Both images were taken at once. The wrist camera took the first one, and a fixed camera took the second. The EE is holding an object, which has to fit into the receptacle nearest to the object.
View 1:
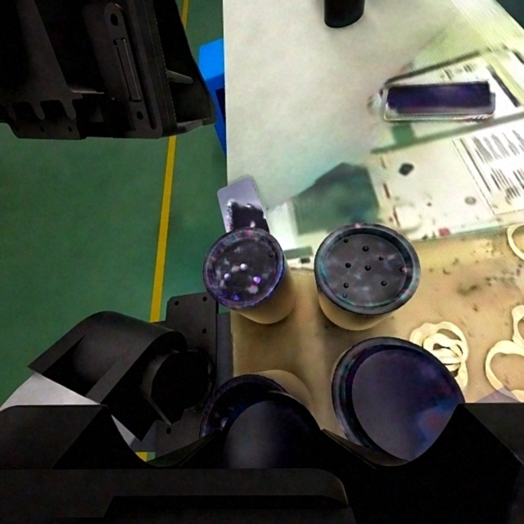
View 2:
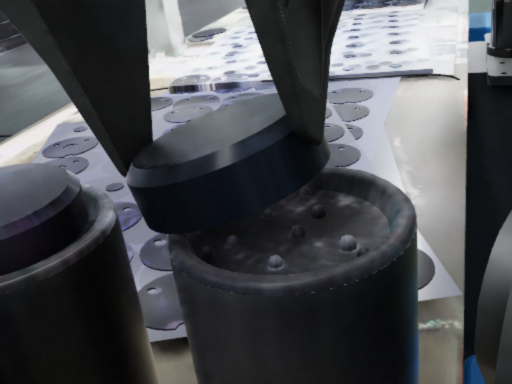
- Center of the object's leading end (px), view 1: x=271, y=446
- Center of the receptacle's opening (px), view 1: x=249, y=436
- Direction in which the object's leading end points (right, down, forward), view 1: [0.00, 0.40, 0.92]
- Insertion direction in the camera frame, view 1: [0.25, 0.37, 0.90]
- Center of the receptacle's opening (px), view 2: x=288, y=214
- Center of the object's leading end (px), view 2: x=237, y=182
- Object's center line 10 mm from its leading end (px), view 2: x=224, y=152
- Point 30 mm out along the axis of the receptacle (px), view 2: x=276, y=116
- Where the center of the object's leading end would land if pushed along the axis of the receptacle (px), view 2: x=241, y=208
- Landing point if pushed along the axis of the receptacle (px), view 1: x=274, y=441

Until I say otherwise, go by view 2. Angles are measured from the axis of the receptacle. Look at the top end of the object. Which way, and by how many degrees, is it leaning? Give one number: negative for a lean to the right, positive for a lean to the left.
+13.3°

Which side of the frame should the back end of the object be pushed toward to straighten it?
Right

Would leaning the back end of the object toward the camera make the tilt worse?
No

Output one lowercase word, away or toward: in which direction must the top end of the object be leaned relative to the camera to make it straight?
toward

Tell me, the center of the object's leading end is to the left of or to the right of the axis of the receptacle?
Left

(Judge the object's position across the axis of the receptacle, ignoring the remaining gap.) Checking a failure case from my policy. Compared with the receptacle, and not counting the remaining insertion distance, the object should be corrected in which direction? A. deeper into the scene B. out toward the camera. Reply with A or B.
B

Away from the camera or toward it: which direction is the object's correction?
Toward the camera.

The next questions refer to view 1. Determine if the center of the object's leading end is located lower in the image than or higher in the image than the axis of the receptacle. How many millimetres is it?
Lower, 1.7 mm

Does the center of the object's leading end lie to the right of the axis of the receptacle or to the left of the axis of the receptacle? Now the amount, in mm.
Right, 16.0 mm

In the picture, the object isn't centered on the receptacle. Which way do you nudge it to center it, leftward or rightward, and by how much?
Leftward, 16.0 mm
